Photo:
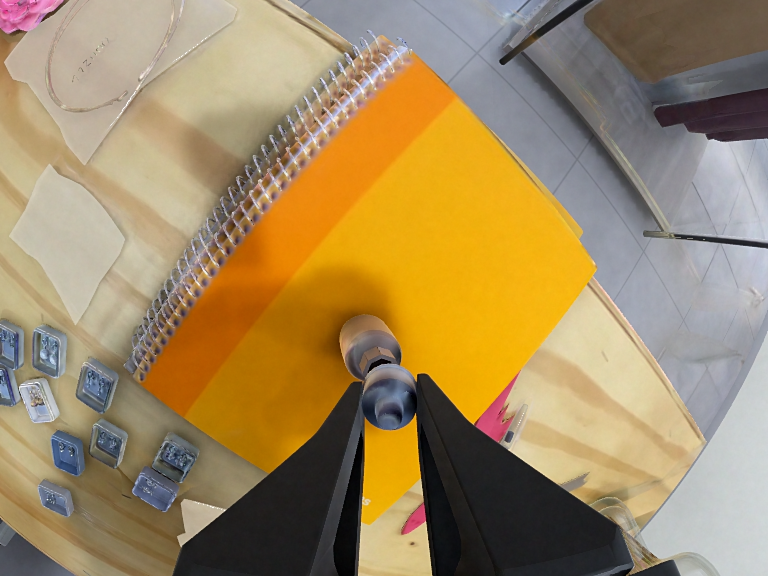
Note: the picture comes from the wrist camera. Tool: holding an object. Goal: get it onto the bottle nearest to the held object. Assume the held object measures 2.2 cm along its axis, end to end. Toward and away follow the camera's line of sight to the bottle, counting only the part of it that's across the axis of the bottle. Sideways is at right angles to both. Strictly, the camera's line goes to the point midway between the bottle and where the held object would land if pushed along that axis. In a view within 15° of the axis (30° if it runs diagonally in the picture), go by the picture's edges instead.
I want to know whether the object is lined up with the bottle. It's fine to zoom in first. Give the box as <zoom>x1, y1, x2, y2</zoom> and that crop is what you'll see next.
<zoom>320, 320, 450, 450</zoom>
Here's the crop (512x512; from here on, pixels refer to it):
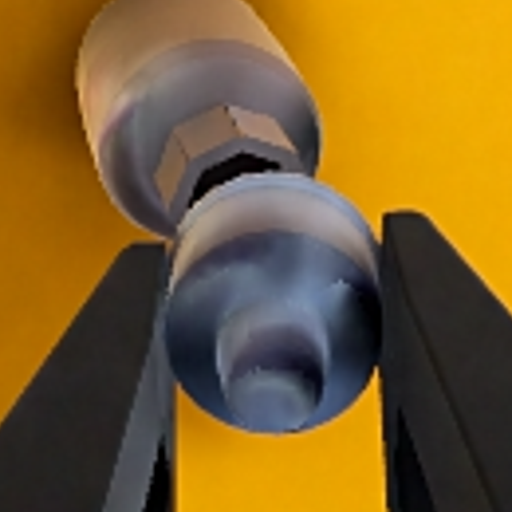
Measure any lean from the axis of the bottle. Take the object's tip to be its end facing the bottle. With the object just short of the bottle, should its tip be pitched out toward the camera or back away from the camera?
Out toward the camera
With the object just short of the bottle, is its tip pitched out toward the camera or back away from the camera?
Back away from the camera
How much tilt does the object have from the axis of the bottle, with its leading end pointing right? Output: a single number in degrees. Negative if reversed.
9
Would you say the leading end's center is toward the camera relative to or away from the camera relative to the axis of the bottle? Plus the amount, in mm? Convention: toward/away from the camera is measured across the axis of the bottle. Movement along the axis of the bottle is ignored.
0.7 mm away
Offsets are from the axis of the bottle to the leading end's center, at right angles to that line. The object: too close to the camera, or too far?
Too far
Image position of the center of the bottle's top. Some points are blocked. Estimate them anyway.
[243, 205]
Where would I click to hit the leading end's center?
[276, 274]
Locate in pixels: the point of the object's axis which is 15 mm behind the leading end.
[276, 353]
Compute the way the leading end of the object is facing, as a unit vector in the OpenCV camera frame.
[0.02, -0.10, 0.99]
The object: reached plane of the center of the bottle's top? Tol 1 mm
no
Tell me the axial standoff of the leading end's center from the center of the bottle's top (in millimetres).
12.6
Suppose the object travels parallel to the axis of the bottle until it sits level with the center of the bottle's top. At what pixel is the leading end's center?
[246, 212]
